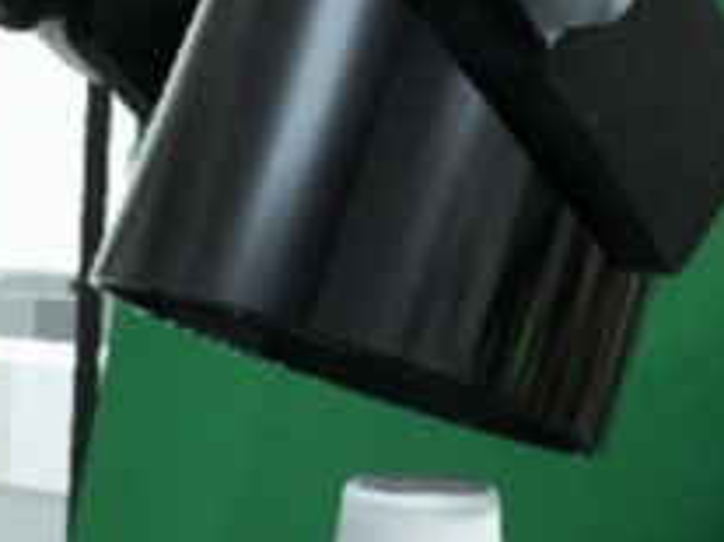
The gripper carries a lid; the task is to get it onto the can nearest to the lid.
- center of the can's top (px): [421, 482]
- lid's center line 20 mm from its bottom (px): [413, 187]
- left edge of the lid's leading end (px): [93, 287]
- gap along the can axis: 11 mm
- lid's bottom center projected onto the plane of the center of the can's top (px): [343, 483]
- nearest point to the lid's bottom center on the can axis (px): [426, 375]
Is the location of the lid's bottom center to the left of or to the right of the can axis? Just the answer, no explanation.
left
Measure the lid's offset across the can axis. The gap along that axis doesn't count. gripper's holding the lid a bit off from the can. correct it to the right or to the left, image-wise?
to the right
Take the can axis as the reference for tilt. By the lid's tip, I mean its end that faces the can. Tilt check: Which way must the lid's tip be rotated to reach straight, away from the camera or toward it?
The tip must be rotated 9° away from the camera.
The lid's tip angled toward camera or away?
toward
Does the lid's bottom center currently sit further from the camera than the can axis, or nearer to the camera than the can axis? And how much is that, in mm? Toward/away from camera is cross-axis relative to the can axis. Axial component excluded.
Unclear from this view: probably between 9 mm nearer and 1 mm further. A closer look or another angle would help.
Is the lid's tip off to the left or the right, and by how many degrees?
The left, 16°
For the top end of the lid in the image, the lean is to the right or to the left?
right
